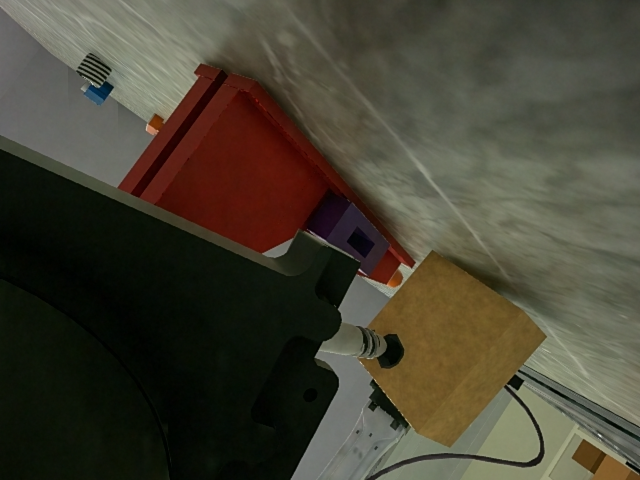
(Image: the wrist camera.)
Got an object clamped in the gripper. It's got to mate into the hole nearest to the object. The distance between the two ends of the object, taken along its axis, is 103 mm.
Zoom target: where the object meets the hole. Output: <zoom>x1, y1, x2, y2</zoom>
<zoom>320, 300, 430, 410</zoom>
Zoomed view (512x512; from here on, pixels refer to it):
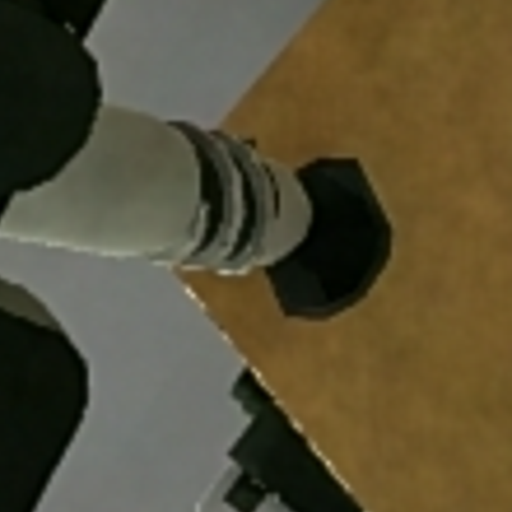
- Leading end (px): (287, 216)
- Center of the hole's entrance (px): (321, 236)
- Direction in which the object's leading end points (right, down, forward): [0.73, 0.29, 0.62]
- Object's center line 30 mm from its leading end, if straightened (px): (118, 111)

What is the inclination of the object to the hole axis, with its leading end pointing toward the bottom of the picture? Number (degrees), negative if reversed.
-12.7

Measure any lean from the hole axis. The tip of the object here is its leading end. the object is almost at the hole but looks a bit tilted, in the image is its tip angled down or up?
its tip is angled up.
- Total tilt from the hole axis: 12.8°
